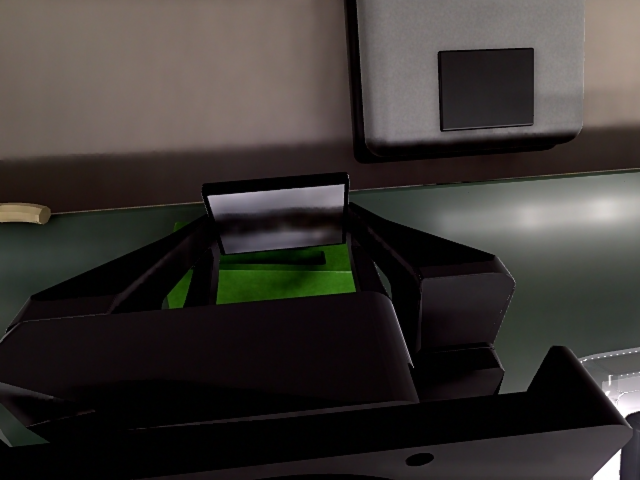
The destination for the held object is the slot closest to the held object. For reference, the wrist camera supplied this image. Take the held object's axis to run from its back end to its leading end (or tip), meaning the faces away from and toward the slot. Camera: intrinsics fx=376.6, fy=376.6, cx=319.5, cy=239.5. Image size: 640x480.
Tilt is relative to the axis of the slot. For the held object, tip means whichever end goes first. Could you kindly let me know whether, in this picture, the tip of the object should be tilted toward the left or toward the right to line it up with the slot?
The tip should be tilted toward the left.
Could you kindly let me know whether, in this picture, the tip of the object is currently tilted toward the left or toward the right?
The tip is tilted toward the right.
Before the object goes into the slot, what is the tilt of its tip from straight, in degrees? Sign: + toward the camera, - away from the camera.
-7°
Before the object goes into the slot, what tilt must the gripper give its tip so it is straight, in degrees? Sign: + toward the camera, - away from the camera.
+7°
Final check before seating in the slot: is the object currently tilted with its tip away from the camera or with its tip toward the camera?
It is tilted with its tip 7° away from the camera.
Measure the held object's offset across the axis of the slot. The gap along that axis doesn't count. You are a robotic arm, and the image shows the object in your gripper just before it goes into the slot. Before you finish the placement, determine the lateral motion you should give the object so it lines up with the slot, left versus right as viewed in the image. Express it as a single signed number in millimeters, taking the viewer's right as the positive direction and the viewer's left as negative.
-9 mm
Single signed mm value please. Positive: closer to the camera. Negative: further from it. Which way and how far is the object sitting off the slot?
-2
